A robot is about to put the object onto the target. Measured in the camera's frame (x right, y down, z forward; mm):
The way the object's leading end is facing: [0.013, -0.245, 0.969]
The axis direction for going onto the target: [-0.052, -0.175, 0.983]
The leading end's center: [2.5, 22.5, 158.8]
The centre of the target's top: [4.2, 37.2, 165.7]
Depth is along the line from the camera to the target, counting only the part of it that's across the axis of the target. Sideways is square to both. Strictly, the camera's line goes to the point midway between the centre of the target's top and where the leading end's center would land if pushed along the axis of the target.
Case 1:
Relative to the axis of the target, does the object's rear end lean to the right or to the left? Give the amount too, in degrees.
Left, 4 degrees
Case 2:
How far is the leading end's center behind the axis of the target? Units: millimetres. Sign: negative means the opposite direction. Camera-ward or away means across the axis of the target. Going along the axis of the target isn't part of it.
-15.8
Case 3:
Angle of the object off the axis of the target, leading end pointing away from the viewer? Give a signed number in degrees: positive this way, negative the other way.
-3
